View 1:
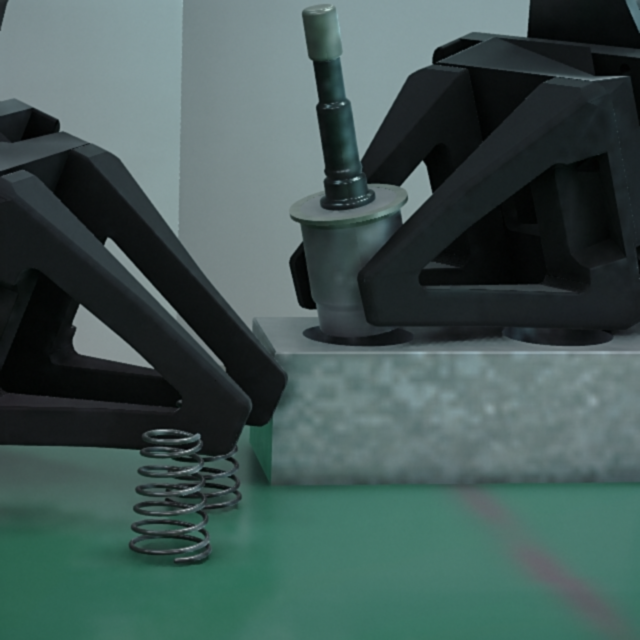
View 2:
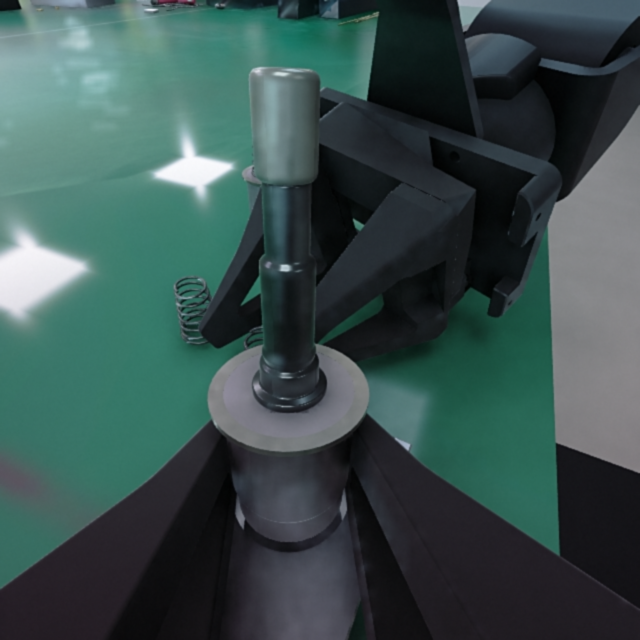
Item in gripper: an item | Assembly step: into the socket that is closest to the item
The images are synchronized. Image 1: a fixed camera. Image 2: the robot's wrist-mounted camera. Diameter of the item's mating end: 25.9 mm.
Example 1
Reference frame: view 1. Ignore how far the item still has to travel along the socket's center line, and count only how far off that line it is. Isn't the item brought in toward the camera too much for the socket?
No
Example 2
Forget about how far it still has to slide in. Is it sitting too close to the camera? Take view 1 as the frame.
No
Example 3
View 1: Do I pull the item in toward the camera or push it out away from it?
Pull it in toward the camera, 1.5 mm.
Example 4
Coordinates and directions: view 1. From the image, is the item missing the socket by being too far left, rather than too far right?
No
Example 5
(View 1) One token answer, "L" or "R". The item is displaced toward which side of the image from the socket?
R
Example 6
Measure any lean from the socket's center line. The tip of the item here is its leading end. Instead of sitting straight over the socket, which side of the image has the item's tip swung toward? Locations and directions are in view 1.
Right
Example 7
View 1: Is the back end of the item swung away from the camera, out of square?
No
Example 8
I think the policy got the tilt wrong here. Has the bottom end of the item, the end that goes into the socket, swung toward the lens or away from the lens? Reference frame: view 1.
away
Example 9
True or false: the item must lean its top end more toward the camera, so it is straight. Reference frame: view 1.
False
